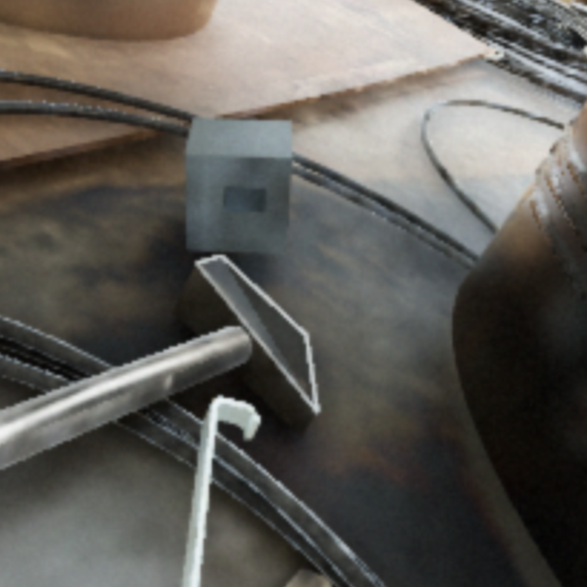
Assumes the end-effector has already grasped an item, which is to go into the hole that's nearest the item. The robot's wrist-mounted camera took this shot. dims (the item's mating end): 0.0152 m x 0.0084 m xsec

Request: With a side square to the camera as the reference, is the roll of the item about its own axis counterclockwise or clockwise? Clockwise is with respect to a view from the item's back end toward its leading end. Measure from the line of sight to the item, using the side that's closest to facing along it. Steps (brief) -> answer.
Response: Across its leading end, its midline runs from (212, 403) to (251, 414)
Square to the camera, that would run from (211, 406) to (252, 410)
So it's rolled about 15° clockwise
Answer: clockwise
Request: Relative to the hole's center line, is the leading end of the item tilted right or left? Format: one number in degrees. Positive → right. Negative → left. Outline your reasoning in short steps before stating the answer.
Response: Leading end at (232, 408)
50 mm back along its center line: (218, 559)
If it were straight, that would be at (222, 551)
The difference has a component of 3.5 px left
At about 4.1 px/mm, that's 3.5 / 4.1 = 0.9 mm
Its back end leans asin(0.9 / 50) = 1° that way, so its leading end points right
Answer: 1
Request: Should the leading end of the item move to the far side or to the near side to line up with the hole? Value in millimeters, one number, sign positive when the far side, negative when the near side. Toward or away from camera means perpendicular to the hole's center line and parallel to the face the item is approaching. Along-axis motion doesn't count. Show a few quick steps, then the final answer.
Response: Leading end at (232, 408), hole at (244, 199)
Gap along the axis ≈ 135.1 mm
Pushed straight in, it lands at (245, 196)
Its miss has a component of 3.6 px to the near side
Scale that way ≈ 2.02 px/mm
Offset = 3.6 / 2.02 = 1.8 mm
Answer: 1.8
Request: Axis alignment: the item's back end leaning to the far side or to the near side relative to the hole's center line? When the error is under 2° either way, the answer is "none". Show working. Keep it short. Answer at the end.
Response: Leading end at (232, 408)
50 mm back along its center line: (218, 559)
If it were straight, that would be at (222, 551)
The difference has a component of 8.1 px to the far side
At about 2.56 px/mm, that's 8.1 / 2.56 = 3.2 mm
Its back end leans asin(3.2 / 50) = 4° that way, so its leading end points to the near side
Answer: far side
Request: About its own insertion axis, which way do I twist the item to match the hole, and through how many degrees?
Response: Counterclockwise, through 18 degrees.
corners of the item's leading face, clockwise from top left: (216, 393), (256, 405), (246, 422), (208, 412)
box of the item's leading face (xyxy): [208, 393, 256, 422]
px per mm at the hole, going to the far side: 2.0
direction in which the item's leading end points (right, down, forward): [0.08, -0.62, 0.78]
